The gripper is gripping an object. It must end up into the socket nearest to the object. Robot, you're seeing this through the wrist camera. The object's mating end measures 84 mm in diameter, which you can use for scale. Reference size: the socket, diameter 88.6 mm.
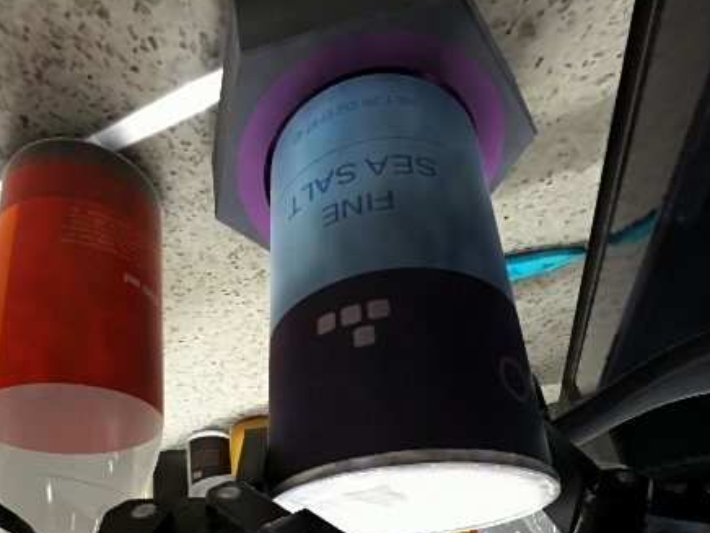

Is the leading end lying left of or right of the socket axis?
Right
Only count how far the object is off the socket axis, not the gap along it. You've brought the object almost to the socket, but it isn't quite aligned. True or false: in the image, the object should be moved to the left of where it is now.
True
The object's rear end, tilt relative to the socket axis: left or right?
Left
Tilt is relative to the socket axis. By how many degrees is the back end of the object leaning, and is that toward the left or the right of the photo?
5°, toward the left.
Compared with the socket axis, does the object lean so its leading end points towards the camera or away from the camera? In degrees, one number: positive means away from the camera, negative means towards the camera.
+2
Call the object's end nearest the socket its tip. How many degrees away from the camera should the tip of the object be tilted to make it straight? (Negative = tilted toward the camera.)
-2°
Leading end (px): [373, 181]
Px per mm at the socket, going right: 2.4
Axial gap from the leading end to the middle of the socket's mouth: 4 mm
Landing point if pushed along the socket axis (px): [372, 174]
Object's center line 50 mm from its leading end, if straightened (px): [396, 279]
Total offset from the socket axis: 2 mm
